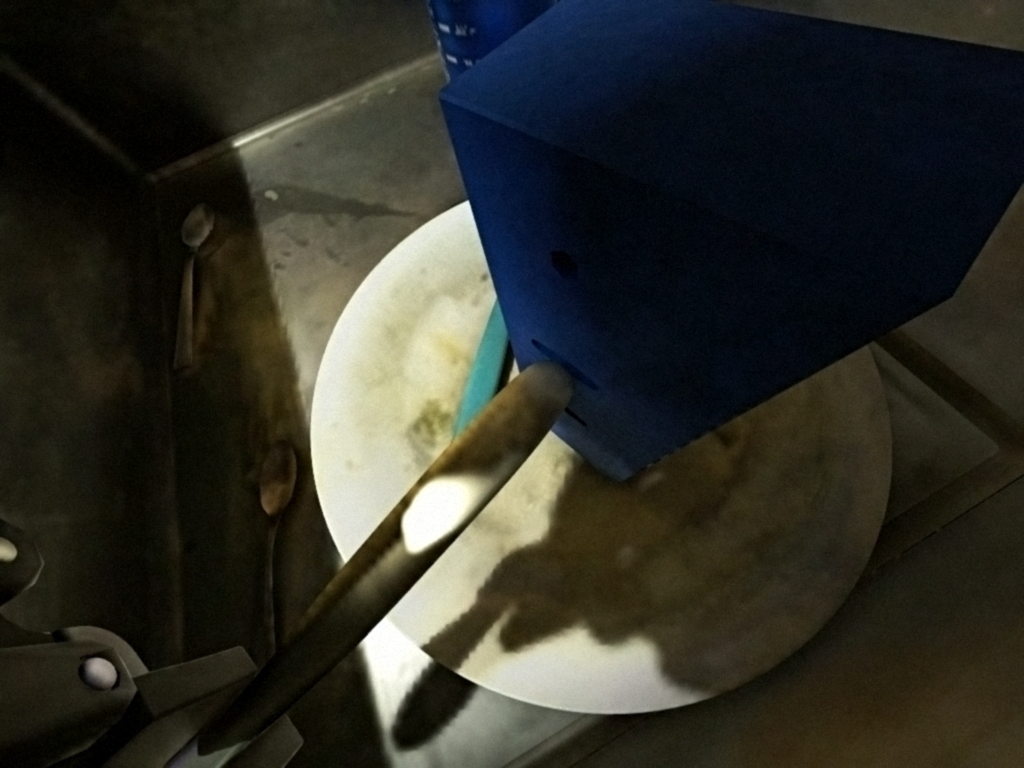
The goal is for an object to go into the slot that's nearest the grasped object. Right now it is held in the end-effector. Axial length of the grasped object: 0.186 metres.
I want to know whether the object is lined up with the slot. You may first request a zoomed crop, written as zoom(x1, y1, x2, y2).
zoom(360, 270, 680, 590)
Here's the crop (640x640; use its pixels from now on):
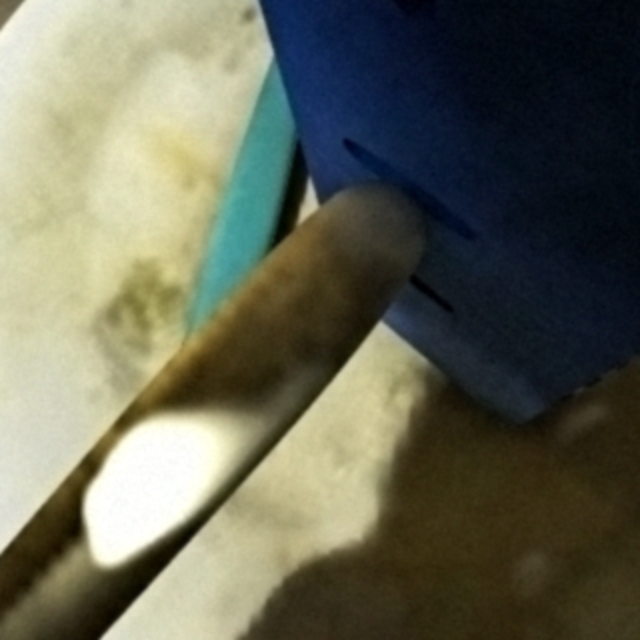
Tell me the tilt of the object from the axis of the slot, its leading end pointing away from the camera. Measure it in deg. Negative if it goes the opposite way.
-4.8
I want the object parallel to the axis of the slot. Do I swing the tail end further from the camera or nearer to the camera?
Nearer
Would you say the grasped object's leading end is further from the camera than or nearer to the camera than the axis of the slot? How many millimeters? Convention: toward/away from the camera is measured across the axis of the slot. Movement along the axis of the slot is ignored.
0.2 mm nearer
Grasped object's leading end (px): (406, 193)
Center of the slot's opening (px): (406, 188)
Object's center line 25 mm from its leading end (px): (270, 343)
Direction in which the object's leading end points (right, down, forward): [0.67, -0.73, 0.11]
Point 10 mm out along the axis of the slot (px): (353, 245)
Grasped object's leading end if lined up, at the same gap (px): (403, 191)
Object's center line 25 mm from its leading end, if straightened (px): (268, 343)
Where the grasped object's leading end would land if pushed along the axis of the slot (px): (409, 190)
